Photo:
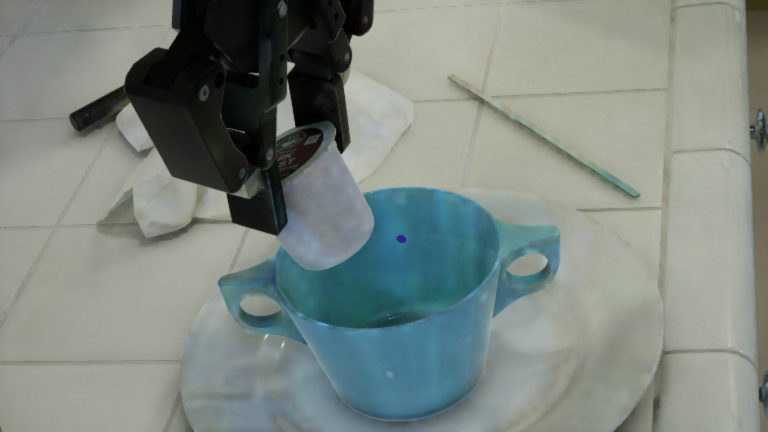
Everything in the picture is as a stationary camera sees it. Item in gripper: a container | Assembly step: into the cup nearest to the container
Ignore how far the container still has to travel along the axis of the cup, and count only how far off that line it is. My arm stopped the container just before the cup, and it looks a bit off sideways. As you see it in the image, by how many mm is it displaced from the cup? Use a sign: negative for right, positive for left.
+18.3 mm
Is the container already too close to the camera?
No
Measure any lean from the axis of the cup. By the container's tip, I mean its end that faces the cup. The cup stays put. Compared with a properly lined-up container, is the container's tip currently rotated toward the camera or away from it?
The tip is rotated 9° toward the camera.
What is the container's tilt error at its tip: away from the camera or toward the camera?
The tip is off by 9° toward the camera.
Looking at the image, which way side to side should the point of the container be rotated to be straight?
Left
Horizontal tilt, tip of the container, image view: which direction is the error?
Right
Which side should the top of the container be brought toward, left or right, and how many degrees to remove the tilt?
Right, 20°
